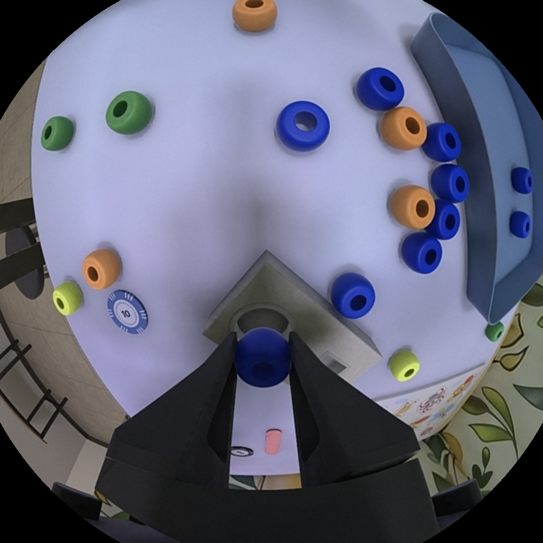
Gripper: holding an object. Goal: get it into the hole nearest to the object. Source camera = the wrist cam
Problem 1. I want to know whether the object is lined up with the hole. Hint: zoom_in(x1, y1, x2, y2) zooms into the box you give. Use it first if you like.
zoom_in(180, 260, 310, 390)
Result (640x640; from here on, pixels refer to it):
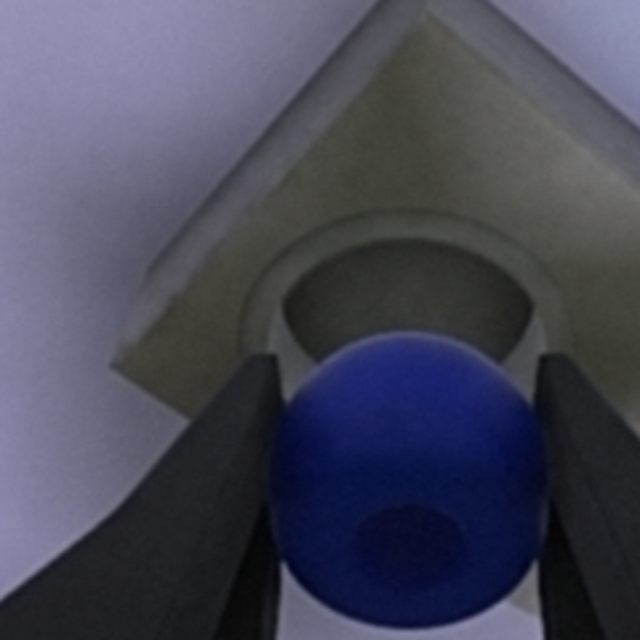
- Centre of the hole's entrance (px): (407, 356)
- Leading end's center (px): (408, 422)
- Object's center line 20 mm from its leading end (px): (409, 541)
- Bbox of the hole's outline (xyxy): [268, 237, 546, 458]
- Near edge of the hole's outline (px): (408, 237)
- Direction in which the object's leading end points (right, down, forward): [-0.04, -0.26, 0.97]
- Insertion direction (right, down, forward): [-0.03, -0.36, 0.93]
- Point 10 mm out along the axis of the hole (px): (406, 410)
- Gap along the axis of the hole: 12.4 mm
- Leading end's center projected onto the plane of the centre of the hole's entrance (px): (409, 355)
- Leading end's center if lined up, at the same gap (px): (406, 423)
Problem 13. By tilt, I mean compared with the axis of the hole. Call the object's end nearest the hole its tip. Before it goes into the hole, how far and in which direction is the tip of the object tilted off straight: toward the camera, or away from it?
6° away from the camera
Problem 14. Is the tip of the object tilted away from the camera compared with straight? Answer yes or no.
yes
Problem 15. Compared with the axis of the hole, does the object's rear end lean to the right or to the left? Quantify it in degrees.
0 degrees
